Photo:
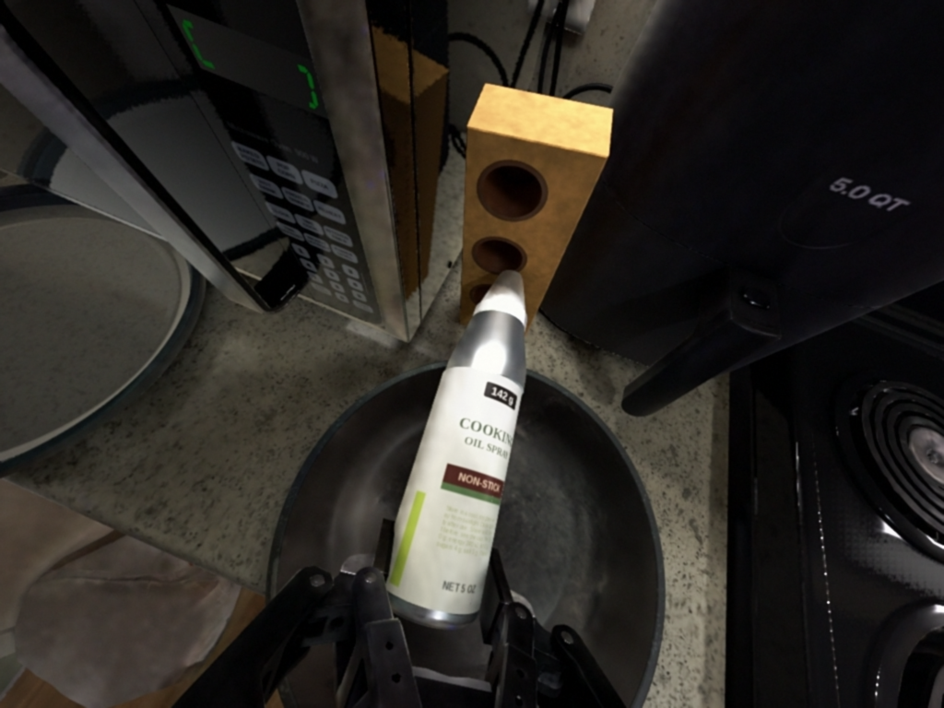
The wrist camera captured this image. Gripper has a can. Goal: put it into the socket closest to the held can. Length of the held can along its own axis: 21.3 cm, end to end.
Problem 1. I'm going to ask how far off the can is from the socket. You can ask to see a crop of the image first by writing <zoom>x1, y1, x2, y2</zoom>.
<zoom>410, 210, 630, 430</zoom>
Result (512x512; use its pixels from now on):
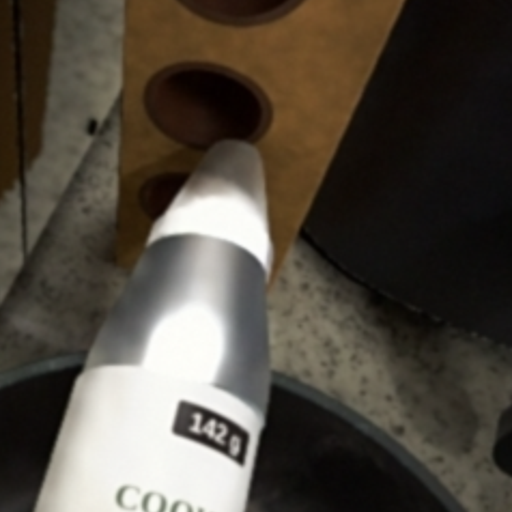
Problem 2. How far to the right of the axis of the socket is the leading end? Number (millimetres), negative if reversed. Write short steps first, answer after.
Leading end at [236, 153], socket at [207, 109]
Gap along the axis ≈ 7.5 mm
Pushed straight in, it lands at [240, 137]
Its miss has a component of 39.2 px right
Scale that way ≈ 2.98 px/mm
Offset = 39.2 / 2.98 = 13.2 mm
Answer: 13.2
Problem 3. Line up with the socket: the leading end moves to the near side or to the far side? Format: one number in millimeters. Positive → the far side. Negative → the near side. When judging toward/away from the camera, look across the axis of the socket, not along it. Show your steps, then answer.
Leading end at [236, 153], socket at [207, 109]
Gap along the axis ≈ 7.5 mm
Pushed straight in, it lands at [240, 137]
Its miss has a component of 18.6 px to the far side
Scale that way ≈ 2.09 px/mm
Offset = 18.6 / 2.09 = 8.9 mm
Answer: -8.9
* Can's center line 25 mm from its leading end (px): [221, 213]
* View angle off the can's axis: 50°
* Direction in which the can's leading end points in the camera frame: [0.25, -0.87, 0.42]
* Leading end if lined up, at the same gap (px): [202, 126]
